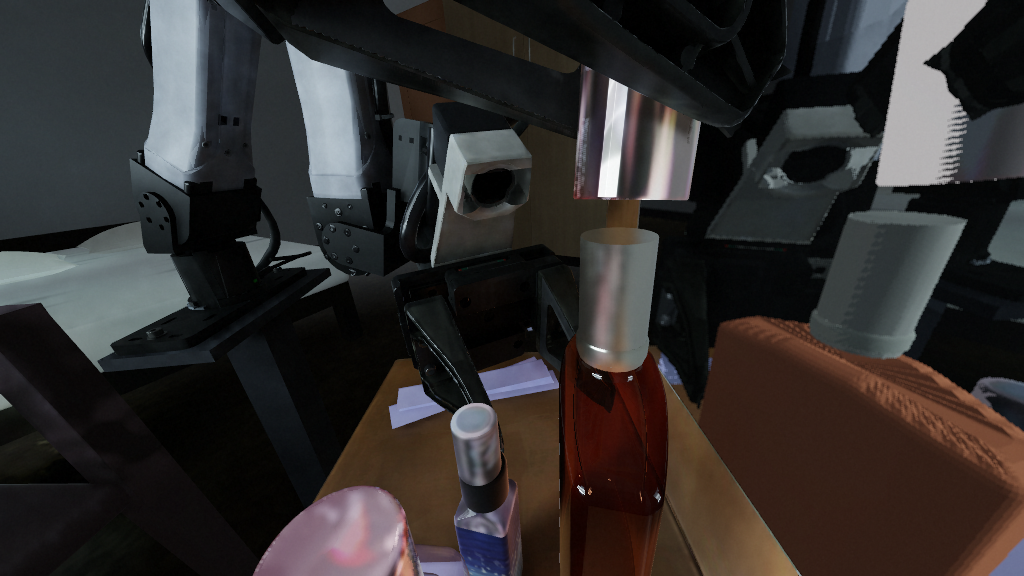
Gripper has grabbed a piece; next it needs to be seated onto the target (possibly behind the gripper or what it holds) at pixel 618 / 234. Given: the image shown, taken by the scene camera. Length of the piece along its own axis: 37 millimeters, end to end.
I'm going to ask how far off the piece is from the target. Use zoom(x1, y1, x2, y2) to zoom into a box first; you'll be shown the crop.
zoom(490, 20, 750, 280)
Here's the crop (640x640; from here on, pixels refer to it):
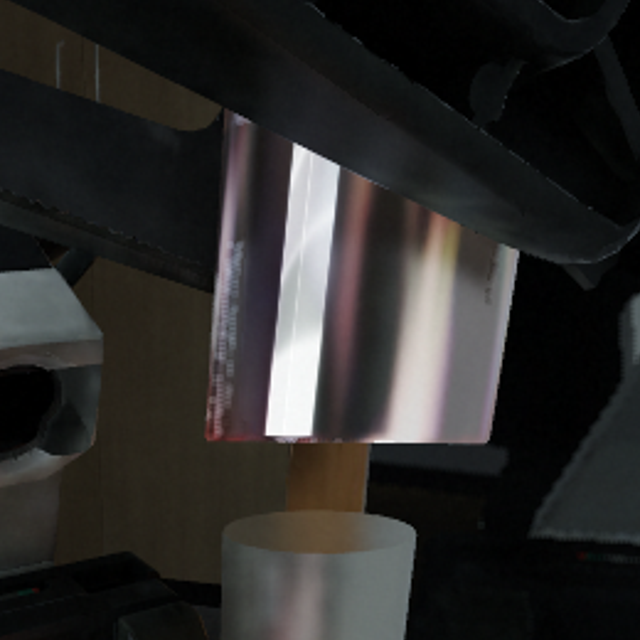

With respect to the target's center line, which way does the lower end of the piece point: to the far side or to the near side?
Near side

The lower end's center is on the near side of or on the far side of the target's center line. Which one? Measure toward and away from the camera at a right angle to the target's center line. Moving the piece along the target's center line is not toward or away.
Near side

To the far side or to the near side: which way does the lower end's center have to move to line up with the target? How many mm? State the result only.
Far side, 6.1 mm

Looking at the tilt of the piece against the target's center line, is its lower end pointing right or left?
Left

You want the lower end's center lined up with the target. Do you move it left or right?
Left

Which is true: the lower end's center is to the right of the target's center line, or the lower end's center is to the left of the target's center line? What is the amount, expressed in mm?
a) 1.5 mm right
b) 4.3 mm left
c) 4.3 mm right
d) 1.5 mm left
a

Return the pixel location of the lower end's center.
(339,442)

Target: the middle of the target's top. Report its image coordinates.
(315,529)

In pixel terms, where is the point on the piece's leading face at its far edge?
(337,442)

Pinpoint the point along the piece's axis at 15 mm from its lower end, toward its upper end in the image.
(359,250)

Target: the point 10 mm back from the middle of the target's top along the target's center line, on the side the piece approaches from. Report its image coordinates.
(322,423)

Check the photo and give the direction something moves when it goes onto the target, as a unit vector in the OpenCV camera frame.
[0.07, 0.92, 0.39]

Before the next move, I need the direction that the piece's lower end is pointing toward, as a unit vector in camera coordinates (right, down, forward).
[-0.01, 0.96, 0.27]

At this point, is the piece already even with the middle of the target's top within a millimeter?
No

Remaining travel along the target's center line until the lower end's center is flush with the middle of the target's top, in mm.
9.1 mm

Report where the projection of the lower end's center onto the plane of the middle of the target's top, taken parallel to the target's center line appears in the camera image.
(331,545)

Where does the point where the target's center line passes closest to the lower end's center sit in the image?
(322,433)
